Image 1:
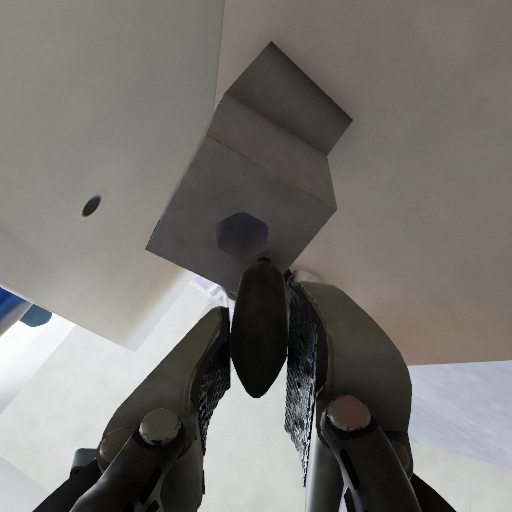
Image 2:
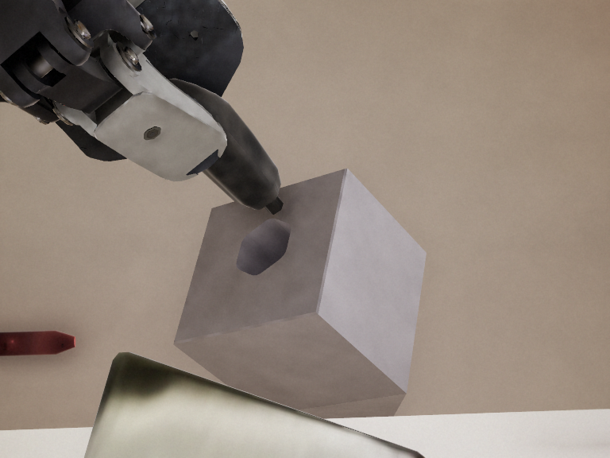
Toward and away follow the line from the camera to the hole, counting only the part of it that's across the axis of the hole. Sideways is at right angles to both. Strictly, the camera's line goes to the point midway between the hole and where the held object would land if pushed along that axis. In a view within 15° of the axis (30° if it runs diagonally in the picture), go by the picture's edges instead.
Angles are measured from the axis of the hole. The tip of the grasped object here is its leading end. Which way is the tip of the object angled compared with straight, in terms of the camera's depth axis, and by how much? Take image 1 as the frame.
Toward the camera, 4°

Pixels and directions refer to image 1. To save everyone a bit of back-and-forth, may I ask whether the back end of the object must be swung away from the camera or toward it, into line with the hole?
Toward

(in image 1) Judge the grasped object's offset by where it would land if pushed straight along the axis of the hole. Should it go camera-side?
Yes.

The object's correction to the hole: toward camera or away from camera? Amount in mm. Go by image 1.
Toward camera, 8.6 mm.

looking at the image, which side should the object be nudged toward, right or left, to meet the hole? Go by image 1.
left
